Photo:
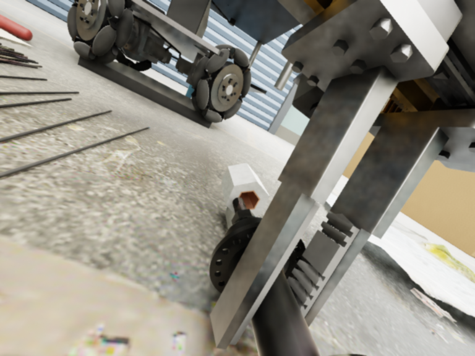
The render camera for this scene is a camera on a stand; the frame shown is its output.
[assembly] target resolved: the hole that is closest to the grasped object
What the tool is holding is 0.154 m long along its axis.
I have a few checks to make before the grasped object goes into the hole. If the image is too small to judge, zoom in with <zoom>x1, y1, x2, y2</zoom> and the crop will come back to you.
<zoom>200, 160, 300, 260</zoom>
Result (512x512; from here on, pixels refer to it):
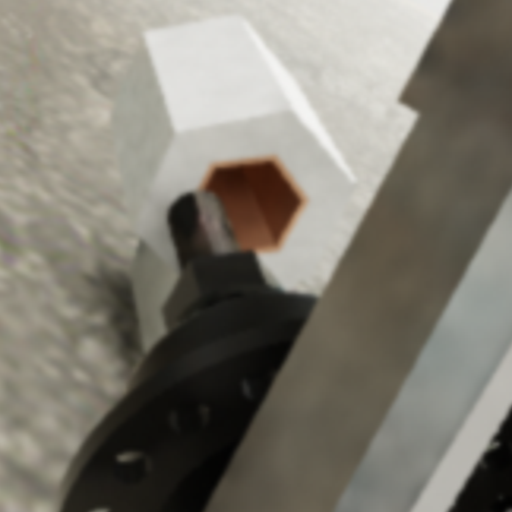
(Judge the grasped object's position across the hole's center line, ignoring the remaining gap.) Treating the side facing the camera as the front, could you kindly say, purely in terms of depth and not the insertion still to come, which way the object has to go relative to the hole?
Toward the back
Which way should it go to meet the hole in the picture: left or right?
Right
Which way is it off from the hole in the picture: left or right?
Left
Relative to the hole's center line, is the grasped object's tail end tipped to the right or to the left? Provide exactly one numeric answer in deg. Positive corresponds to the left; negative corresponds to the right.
-1
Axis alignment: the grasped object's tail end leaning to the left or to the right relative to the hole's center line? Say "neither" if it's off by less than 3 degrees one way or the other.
neither
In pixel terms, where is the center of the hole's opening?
(246, 208)
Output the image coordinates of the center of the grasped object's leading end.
(195, 212)
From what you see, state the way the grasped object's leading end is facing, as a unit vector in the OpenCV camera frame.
[-0.17, -0.40, 0.90]
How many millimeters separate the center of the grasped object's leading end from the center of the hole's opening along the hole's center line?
1 mm
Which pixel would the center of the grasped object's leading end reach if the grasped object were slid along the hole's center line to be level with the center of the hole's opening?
(193, 206)
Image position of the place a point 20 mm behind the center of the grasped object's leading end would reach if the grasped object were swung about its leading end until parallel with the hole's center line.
(222, 300)
